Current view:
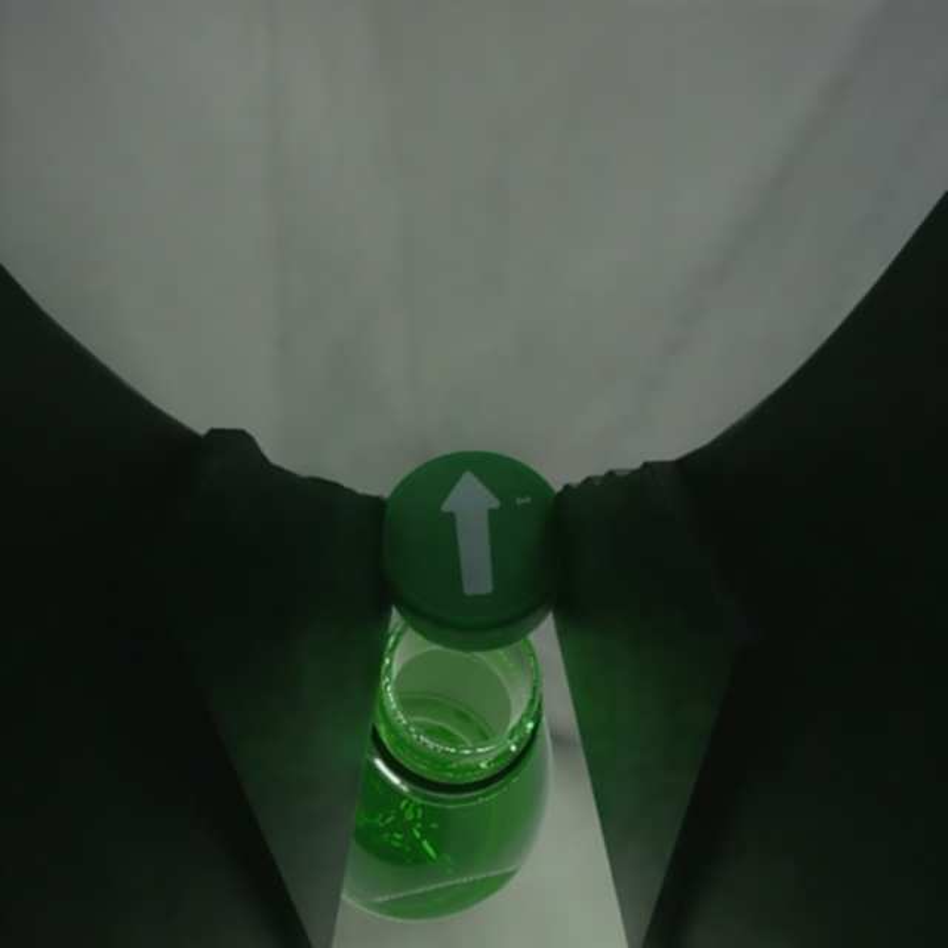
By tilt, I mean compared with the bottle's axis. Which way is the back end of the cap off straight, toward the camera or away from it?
Toward the camera, by 10°.
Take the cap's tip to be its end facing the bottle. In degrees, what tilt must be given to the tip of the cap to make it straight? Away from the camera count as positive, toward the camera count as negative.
-10°
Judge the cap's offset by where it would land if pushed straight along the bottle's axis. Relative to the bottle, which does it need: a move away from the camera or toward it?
toward
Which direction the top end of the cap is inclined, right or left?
It is inclined to the left.
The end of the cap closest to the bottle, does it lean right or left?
It leans right.
